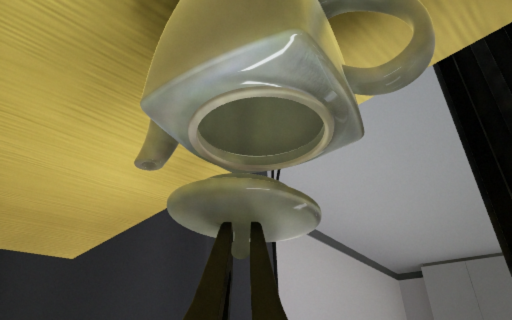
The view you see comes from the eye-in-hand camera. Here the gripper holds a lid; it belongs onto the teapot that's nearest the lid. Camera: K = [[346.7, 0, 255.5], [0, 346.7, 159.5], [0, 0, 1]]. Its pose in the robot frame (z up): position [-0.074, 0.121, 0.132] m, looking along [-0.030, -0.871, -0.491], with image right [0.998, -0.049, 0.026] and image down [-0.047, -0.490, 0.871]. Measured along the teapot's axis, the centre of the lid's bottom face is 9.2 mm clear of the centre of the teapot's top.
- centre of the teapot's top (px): [261, 138]

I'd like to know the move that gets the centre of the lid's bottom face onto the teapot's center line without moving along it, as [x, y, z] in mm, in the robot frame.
[7.2, 25.9, 0.0]

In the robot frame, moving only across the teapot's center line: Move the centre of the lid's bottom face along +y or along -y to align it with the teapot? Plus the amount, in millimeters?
25.9 mm +y

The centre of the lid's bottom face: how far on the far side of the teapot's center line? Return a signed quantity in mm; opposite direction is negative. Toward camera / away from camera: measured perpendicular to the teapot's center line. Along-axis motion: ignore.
26.2

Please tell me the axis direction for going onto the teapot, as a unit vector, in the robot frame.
[0.00, 0.00, -1.00]
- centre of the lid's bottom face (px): [245, 196]
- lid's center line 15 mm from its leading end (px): [242, 233]
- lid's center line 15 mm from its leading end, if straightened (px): [246, 234]
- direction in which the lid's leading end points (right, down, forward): [0.07, -0.86, 0.50]
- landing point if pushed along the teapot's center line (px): [245, 174]
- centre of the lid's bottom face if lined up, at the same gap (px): [262, 162]
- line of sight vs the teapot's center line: 57 degrees
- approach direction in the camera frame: [-0.03, -0.87, 0.49]

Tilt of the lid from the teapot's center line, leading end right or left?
right

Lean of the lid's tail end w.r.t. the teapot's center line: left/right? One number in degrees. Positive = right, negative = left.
-5
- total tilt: 5 degrees
